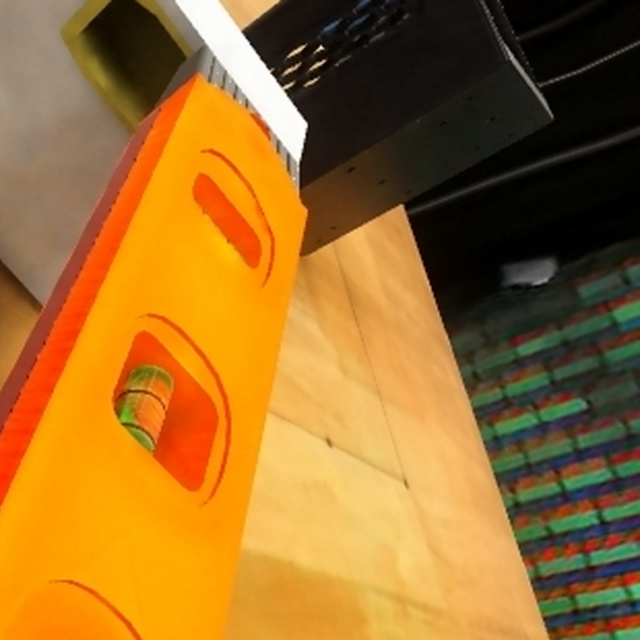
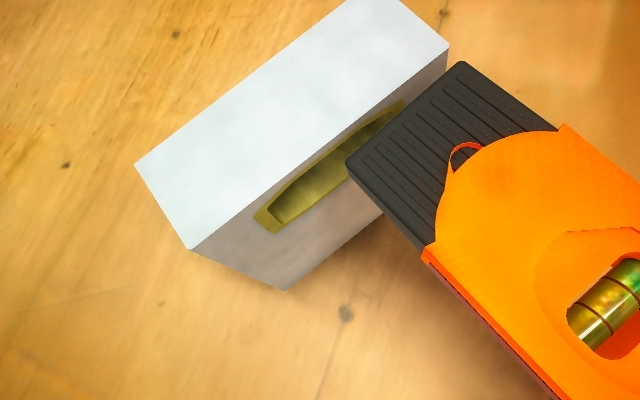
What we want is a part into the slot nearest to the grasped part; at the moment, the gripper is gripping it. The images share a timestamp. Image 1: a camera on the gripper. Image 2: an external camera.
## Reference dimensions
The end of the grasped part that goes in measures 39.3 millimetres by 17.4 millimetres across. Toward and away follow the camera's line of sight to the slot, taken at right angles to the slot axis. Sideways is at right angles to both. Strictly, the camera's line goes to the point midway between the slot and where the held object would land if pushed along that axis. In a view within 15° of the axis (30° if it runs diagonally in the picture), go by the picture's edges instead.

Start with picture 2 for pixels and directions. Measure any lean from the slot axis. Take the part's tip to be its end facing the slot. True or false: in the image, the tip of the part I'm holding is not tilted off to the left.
False
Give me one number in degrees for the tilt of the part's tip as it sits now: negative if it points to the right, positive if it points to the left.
+2°
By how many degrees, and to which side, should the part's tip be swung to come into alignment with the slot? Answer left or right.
2 degrees, right
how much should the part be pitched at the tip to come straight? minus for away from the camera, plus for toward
-4°
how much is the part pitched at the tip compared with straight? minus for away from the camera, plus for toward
+4°
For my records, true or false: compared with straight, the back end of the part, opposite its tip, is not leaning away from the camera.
False
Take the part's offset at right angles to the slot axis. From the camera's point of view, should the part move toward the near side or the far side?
Toward the far side.
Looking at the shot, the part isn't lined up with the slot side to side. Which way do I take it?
Left
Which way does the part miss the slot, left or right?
right
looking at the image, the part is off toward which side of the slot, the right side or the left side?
the right side
